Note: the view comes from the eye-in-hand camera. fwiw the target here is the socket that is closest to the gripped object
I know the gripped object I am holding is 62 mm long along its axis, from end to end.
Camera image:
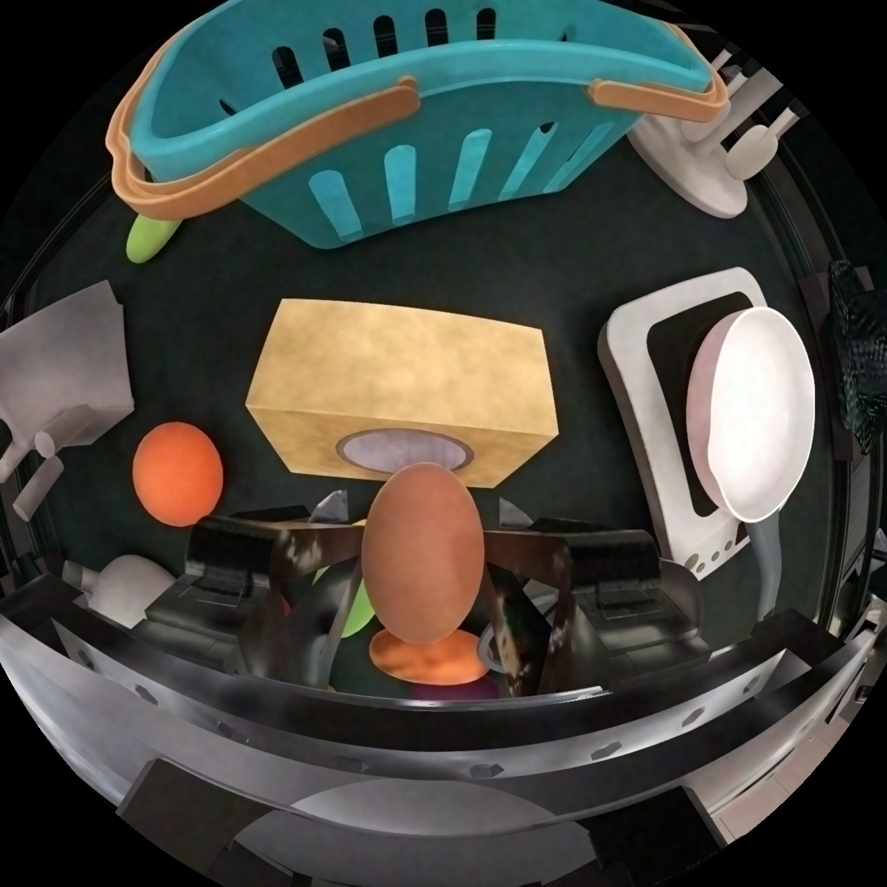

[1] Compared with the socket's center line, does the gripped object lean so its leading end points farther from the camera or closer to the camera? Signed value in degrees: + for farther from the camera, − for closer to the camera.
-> 3
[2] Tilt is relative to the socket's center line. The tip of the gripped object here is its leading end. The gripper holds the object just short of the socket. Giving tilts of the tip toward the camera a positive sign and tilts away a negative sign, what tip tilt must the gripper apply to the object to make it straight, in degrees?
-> +3°
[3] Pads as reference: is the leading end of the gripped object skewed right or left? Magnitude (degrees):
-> 1° left
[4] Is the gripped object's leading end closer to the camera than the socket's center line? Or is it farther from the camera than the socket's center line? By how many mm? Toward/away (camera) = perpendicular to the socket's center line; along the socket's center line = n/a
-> 0.3 mm farther
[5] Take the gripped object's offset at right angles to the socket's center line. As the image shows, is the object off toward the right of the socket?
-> Yes
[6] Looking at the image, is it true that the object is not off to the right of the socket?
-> No
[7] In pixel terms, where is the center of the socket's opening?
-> (404, 456)
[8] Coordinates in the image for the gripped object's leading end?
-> (426, 464)
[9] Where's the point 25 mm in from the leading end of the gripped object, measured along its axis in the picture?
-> (424, 533)
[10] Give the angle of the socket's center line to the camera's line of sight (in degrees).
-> 70
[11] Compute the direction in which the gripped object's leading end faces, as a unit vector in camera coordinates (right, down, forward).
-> [0.02, -0.90, 0.44]
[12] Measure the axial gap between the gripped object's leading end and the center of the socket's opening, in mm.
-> 2.8
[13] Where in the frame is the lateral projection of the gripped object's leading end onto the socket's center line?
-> (404, 463)
